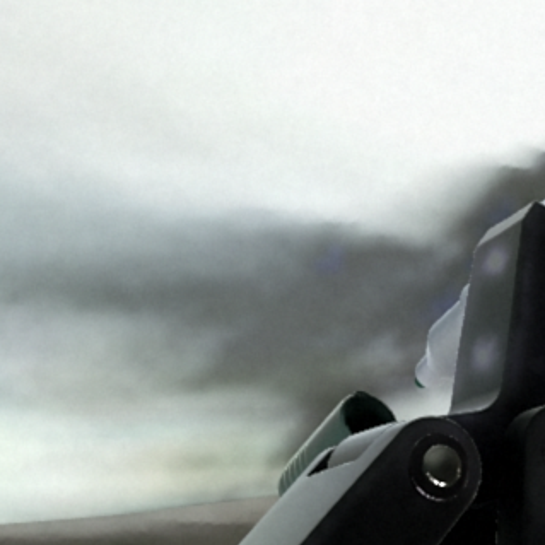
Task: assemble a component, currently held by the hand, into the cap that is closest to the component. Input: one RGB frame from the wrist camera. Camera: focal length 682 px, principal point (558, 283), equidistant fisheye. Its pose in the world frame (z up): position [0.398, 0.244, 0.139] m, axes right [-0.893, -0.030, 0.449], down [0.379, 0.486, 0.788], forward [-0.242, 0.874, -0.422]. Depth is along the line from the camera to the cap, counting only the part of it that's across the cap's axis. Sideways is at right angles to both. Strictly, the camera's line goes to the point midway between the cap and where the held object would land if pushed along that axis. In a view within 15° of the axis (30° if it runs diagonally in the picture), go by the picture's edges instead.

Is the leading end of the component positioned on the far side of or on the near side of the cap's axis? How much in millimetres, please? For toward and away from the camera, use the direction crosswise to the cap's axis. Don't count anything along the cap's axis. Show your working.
Leading end at (418, 383), cap at (371, 421)
Gap along the axis ≈ 18.0 mm
Pushed straight in, it lands at (381, 421)
Its miss has a component of 6.8 px to the far side
Scale that way ≈ 2.81 px/mm
Offset = 6.8 / 2.81 = 2.4 mm
Answer: 2.4 mm to the far side
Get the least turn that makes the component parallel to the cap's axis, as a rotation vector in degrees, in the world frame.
[4, -4, -4]
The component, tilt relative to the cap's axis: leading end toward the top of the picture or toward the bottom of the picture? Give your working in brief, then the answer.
Leading end at (418, 383)
10 mm back along its center line: (441, 363)
If it were straight, that would be at (442, 360)
The difference has a component of 1.8 px toward the bottom of the picture
At about 4.42 px/mm, that's 1.8 / 4.42 = 0.4 mm
Its back end leans asin(0.4 / 10) = 2° that way, so its leading end points toward the top of the picture
Answer: up
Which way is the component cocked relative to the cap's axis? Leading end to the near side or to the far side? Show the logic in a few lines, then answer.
Leading end at (418, 383)
10 mm back along its center line: (441, 363)
If it were straight, that would be at (442, 360)
The difference has a component of 2.8 px to the near side
At about 2.71 px/mm, that's 2.8 / 2.71 = 1.0 mm
Its back end leans asin(1.0 / 10) = 6° that way, so its leading end points to the far side
Answer: far side
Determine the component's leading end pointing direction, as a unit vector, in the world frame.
[0.65, 0.75, -0.08]
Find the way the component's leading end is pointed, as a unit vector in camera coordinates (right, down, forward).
[-0.64, 0.55, 0.53]
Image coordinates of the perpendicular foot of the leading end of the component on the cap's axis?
(408, 383)
